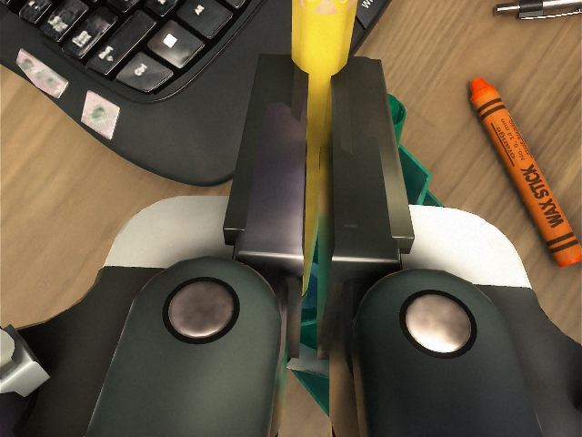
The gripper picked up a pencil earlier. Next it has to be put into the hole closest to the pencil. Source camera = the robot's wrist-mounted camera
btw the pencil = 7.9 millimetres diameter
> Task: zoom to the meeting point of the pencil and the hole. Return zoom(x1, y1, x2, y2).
zoom(270, 240, 370, 340)
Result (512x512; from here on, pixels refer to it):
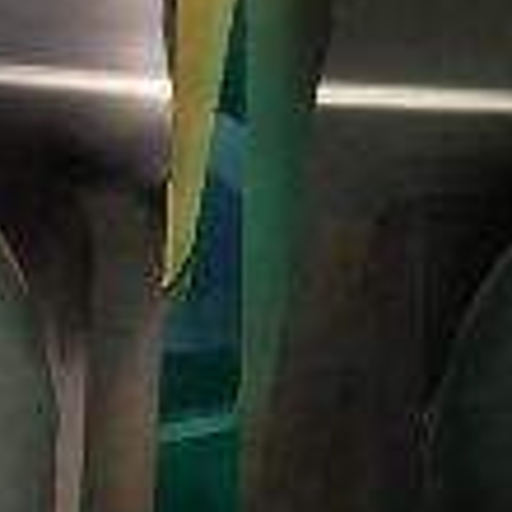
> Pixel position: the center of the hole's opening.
(185, 230)
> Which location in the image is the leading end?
(139, 283)
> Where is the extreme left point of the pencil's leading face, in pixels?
(89, 282)
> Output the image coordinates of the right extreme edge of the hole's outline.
(250, 230)
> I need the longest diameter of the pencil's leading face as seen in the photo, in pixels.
99 px
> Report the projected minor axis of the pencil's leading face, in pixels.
97 px
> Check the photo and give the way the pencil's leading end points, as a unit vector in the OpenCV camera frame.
[-0.01, 0.36, 0.93]
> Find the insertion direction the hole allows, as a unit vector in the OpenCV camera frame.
[0.16, 0.16, 0.97]
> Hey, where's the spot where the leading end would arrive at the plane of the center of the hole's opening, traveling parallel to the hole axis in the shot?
(219, 291)
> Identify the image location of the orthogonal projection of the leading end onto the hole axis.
(97, 207)
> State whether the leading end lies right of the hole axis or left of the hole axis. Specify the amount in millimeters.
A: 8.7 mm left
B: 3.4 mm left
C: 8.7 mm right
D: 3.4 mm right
D
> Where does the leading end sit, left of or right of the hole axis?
Right
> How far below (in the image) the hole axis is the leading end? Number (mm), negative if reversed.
6.0
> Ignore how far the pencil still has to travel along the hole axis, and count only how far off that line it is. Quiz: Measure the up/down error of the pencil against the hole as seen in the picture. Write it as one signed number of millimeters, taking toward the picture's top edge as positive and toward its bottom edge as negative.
-6.0 mm
